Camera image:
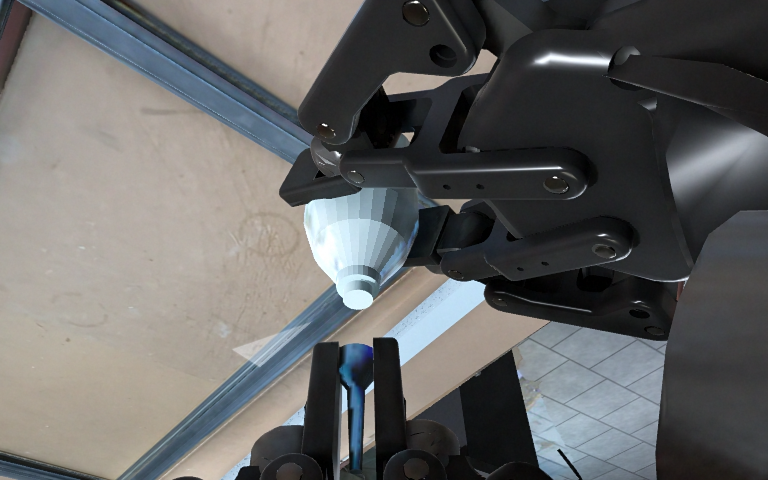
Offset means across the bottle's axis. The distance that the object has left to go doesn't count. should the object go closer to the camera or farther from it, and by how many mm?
closer to the camera, 2 mm
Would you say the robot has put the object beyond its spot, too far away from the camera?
Yes
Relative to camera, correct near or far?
Near
